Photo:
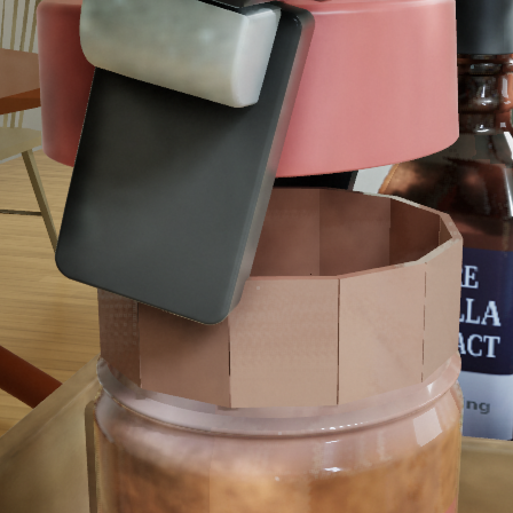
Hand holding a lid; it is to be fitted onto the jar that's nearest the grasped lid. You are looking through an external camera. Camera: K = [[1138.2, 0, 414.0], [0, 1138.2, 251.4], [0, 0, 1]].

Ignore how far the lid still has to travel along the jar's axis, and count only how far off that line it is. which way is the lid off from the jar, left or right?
left
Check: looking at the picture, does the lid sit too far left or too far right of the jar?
Too far left
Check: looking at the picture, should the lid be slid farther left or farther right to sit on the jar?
Farther right
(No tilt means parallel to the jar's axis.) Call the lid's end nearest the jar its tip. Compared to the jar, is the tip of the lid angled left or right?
Right.
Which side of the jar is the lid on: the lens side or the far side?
the far side
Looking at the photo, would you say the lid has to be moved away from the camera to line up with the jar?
No
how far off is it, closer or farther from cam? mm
farther, 4.8 mm
